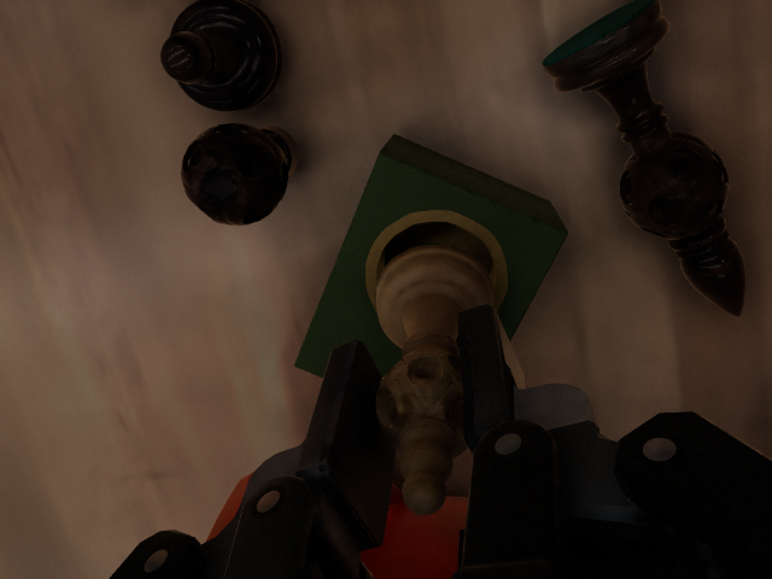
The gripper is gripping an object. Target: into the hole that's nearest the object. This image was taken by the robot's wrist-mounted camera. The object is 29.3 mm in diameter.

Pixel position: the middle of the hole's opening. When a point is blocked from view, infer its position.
(435, 278)

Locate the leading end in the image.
(434, 294)

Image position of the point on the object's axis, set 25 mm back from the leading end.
(430, 351)

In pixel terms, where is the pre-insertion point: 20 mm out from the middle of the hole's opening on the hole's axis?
(432, 307)

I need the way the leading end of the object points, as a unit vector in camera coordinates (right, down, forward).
[0.10, -0.49, 0.86]

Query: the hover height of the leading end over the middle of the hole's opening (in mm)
3.4

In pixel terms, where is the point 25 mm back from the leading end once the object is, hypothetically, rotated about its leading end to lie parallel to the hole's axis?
(430, 334)

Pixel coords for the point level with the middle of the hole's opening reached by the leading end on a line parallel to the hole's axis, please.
(435, 289)

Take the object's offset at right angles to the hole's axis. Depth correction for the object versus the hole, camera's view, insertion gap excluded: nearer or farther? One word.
nearer

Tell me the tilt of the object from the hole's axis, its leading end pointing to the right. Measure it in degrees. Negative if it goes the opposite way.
-1

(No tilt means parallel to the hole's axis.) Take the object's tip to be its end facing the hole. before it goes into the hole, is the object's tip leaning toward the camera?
yes

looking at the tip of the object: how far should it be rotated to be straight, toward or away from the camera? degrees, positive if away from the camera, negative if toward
+9°
